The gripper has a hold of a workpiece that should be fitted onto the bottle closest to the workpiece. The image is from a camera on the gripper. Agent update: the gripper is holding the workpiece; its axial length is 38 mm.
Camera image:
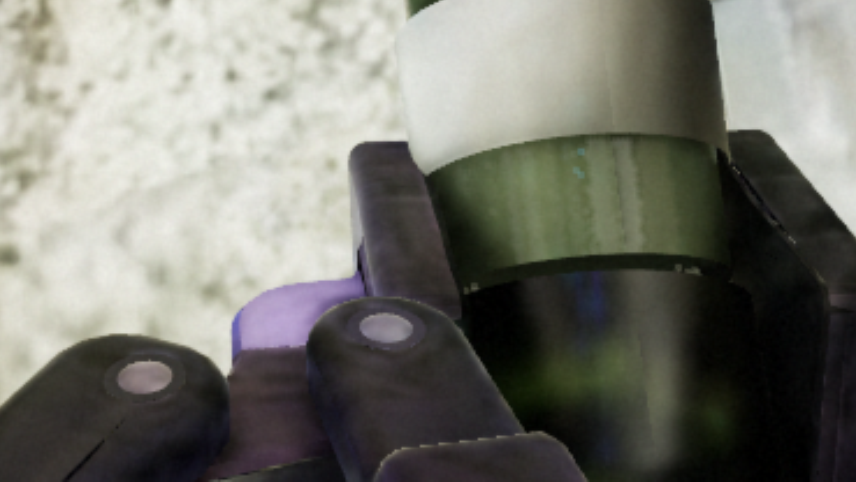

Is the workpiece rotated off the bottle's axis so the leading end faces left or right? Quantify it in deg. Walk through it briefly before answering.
Leading end at x=585, y=317
10 mm back along its center line: x=598, y=424
If it were straight, that would be at x=599, y=425
The difference has a component of 0.7 px left
At about 11.12 px/mm, that's 0.7 / 11.12 = 0.1 mm
Its tail end leans asin(0.1 / 10) = 1° that way, so its leading end points right
=> Right, 1 degree
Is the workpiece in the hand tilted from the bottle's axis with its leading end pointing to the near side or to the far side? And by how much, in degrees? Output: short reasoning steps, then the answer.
If it were straight, the workpiece would be seen about 79° from end-on
It's seen about 75° from end-on
Its tail end leans 79 - 75 = 4° to the near side, so its leading end points to the far side
=> Far side, 4 degrees
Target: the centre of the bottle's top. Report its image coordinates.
x=584, y=288
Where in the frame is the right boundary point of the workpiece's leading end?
x=753, y=304
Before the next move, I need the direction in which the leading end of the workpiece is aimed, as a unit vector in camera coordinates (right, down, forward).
[-0.02, -0.89, 0.45]
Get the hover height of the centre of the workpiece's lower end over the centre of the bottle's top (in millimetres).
2.6 mm
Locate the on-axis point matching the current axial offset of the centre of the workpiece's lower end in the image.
x=588, y=316
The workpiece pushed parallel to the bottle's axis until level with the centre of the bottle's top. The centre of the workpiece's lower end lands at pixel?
x=581, y=290
